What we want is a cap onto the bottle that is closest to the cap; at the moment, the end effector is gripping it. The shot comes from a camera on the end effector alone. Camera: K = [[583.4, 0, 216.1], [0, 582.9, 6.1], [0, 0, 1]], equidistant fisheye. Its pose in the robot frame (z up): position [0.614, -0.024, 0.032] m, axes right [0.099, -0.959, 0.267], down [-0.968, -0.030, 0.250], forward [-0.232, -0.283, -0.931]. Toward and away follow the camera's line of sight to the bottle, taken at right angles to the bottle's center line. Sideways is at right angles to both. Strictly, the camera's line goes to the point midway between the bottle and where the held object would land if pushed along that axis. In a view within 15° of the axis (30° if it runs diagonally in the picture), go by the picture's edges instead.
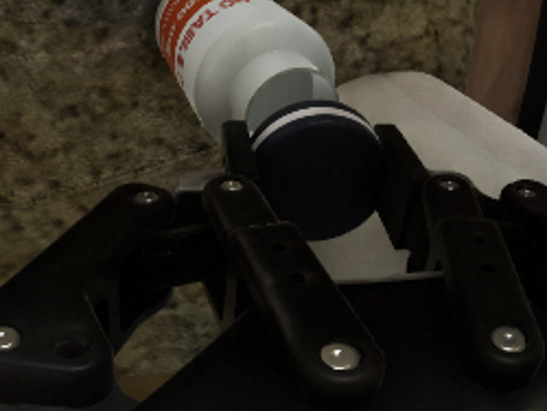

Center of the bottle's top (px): (293, 115)
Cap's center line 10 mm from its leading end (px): (317, 178)
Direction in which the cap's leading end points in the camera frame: [-0.01, -0.27, 0.96]
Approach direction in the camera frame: [-0.27, -0.25, 0.93]
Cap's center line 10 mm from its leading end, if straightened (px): (326, 177)
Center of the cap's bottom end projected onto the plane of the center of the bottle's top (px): (293, 139)
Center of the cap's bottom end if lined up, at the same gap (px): (311, 135)
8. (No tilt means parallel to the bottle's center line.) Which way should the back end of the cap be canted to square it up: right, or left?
It should be canted right.
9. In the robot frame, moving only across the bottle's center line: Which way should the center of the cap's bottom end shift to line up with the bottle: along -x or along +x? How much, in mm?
8.2 mm +x
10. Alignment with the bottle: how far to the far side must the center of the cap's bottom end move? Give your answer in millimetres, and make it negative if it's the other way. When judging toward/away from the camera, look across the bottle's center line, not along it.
-6.8
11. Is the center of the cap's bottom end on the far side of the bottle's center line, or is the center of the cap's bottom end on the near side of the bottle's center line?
Far side
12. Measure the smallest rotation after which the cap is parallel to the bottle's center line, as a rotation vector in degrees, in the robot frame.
[15, 2, 0]
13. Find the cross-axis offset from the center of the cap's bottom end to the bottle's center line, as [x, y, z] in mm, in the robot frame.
[8.2, 1.5, 0.0]
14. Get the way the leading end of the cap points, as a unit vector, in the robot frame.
[0.04, -0.25, -0.97]
